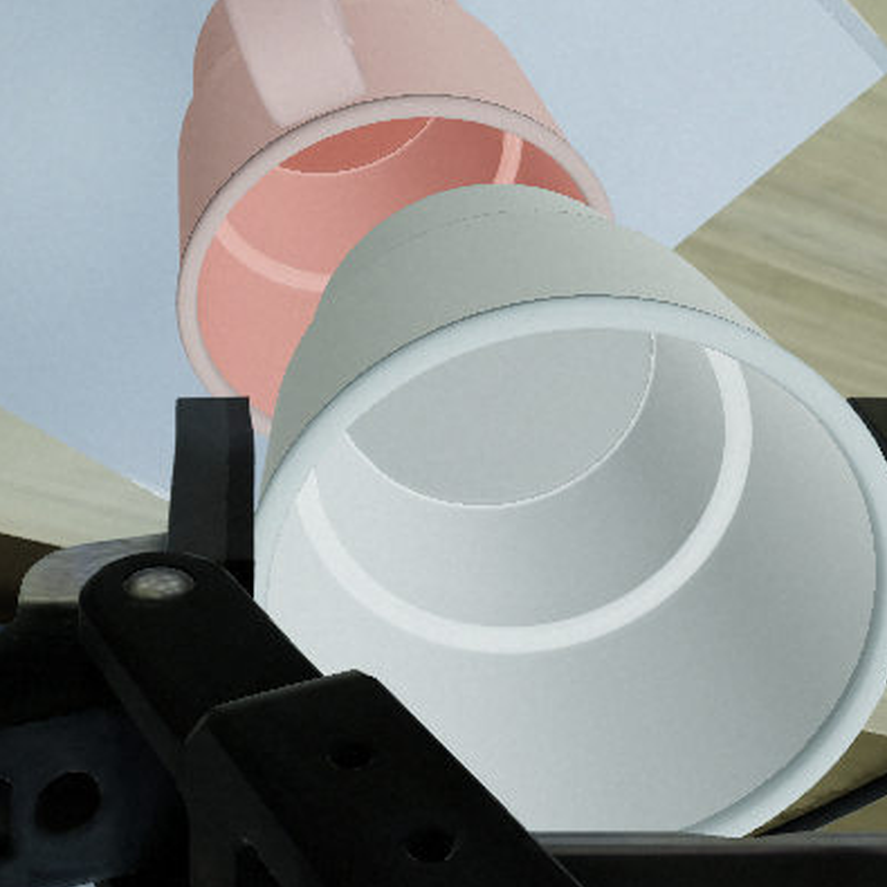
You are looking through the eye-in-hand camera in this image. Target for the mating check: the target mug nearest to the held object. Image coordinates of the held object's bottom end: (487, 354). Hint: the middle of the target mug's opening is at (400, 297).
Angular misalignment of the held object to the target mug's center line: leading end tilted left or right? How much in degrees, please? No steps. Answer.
right, 1°
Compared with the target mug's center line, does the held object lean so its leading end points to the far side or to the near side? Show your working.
Leading end at (487, 354)
50 mm back along its center line: (546, 535)
If it were straight, that would be at (592, 649)
The difference has a component of 101.0 px to the near side
At about 6.16 px/mm, that's 101.0 / 6.16 = 16.4 mm
Its back end leans asin(16.4 / 50) = 19° that way, so its leading end points to the far side
Answer: far side
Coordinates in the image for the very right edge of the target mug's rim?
(599, 231)
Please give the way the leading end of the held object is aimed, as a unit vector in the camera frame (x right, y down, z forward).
[0.00, -0.38, 0.92]
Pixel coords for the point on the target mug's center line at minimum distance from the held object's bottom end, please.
(424, 377)
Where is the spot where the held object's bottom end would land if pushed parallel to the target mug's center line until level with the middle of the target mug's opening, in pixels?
(459, 275)
